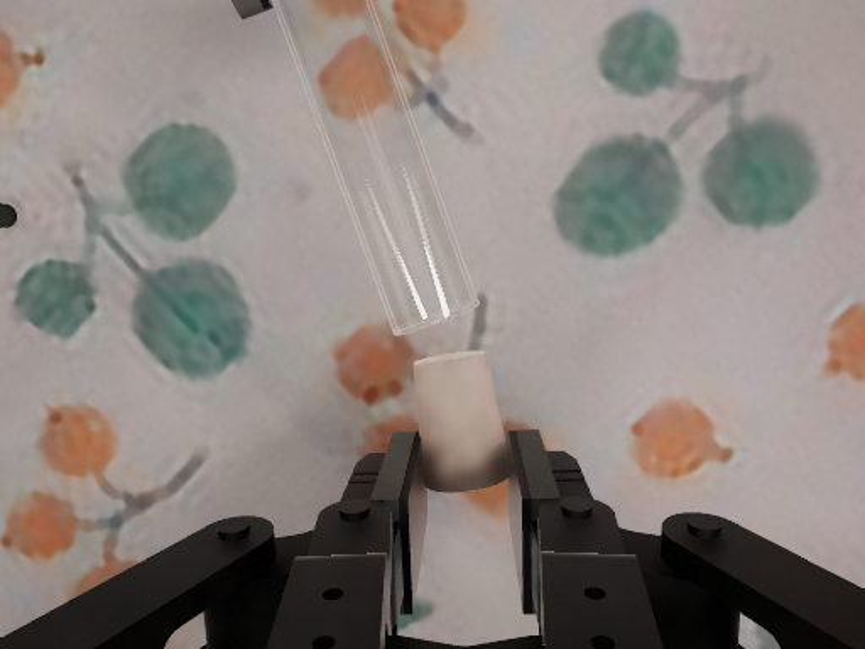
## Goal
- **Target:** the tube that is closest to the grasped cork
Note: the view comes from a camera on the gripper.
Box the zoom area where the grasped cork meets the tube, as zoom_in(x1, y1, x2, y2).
zoom_in(350, 230, 610, 490)
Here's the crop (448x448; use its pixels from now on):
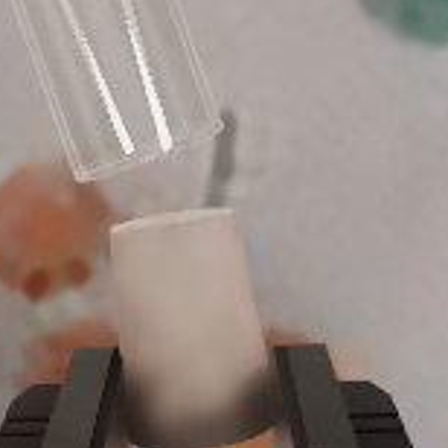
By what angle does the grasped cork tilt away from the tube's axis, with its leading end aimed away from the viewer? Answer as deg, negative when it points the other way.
1
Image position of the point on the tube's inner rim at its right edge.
[215, 131]
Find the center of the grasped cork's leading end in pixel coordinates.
[171, 218]
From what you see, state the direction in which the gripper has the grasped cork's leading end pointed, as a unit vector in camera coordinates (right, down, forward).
[-0.15, -0.99, -0.06]
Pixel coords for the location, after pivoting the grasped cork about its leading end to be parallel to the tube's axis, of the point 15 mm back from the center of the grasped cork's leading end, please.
[212, 329]
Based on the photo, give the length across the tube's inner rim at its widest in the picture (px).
137
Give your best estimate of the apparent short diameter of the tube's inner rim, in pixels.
10
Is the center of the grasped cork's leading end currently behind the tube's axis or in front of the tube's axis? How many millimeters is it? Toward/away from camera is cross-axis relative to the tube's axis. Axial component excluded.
Hard to tell from this view: somewhere between 5 mm in front and 17 mm behind. A closer look or another angle would help.
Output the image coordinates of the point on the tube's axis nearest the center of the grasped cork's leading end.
[172, 217]
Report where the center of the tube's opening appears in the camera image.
[150, 155]
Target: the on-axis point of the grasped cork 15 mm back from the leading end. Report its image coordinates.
[189, 335]
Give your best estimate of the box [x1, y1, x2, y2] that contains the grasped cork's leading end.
[108, 206, 235, 230]
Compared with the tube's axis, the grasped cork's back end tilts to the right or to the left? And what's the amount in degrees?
11° left
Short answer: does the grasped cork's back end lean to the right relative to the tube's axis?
No
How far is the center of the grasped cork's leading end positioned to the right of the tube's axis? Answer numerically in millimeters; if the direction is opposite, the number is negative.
0
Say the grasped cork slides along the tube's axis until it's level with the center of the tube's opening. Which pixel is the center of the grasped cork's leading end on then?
[149, 155]
